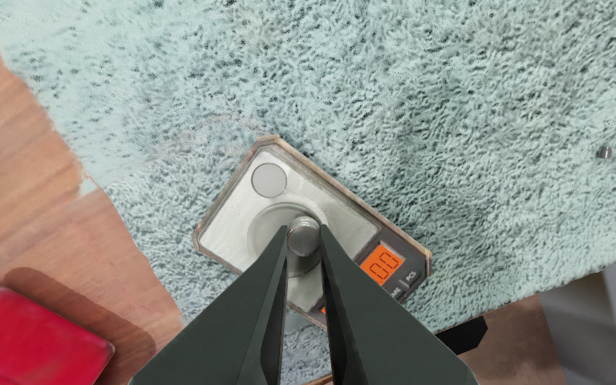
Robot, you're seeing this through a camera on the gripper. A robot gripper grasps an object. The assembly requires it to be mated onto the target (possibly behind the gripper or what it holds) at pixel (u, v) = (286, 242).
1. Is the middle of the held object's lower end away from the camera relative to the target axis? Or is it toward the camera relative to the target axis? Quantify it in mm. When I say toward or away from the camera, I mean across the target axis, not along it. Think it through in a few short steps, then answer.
Leading end at (304, 231), target at (286, 242)
Gap along the axis ≈ 8.9 mm
Pushed straight on, it lands at (304, 225)
Its miss has a component of 18.9 px toward the camera
Scale that way ≈ 1.66 px/mm
Offset = 18.9 / 1.66 = 11.4 mm
Answer: toward, 11.4 mm
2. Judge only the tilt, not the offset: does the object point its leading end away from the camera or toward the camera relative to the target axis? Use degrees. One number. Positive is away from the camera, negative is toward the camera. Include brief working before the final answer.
If it were straight, the object would be seen about 23° from end-on
It's seen about 26° from end-on
Its tail end leans 26 - 23 = 3° away from the camera, so its leading end points toward the camera
Answer: -3
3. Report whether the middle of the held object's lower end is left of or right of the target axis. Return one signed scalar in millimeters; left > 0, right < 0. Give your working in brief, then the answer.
Leading end at (304, 231), target at (286, 242)
Gap along the axis ≈ 8.9 mm
Pushed straight on, it lands at (304, 225)
Its miss has a component of 15.4 px right
Scale that way ≈ 1.77 px/mm
Offset = 15.4 / 1.77 = 8.7 mm
Answer: -8.7
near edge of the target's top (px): (290, 203)
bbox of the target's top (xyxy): [246, 203, 326, 277]
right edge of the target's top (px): (326, 246)
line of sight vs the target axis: 26°
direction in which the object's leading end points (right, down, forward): [-0.01, -0.28, 0.96]
